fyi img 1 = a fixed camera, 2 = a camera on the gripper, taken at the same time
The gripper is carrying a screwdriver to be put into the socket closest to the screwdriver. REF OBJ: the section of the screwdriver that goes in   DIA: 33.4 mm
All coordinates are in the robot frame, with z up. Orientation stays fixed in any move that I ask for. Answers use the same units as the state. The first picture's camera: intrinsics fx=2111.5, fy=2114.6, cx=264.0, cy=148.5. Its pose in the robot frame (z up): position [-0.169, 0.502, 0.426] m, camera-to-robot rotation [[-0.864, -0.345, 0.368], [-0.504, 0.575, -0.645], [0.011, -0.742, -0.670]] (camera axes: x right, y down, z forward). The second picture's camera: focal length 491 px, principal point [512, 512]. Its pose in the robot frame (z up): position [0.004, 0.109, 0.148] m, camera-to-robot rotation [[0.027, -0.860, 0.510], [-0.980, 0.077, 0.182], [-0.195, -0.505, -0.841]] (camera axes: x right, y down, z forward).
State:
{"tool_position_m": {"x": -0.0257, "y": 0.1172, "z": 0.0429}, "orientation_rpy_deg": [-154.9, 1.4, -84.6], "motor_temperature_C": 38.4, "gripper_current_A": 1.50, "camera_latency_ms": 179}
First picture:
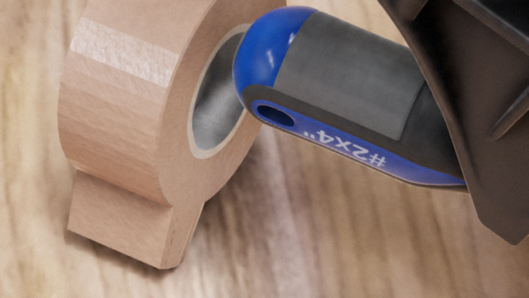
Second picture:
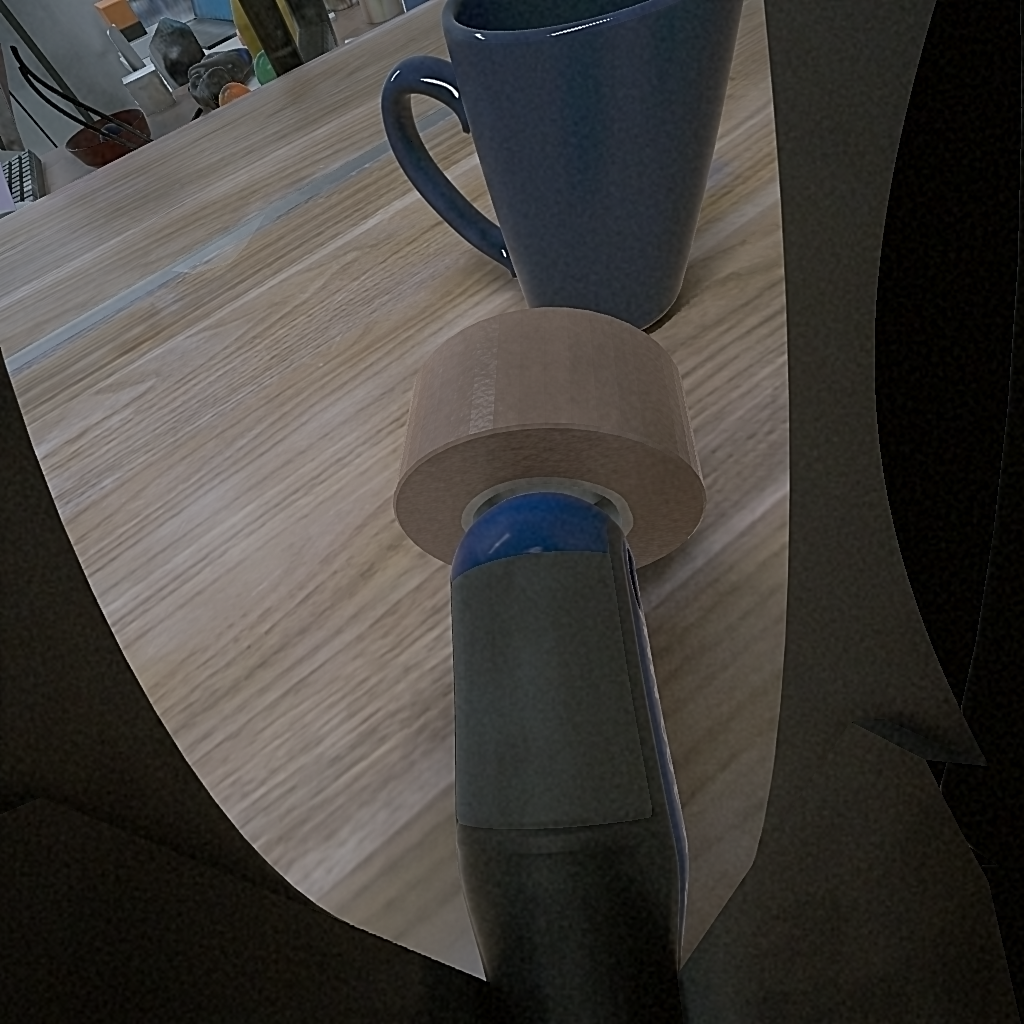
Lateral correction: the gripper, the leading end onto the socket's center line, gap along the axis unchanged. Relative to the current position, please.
{"x": 0.0000, "y": 0.0001, "z": -0.0180}
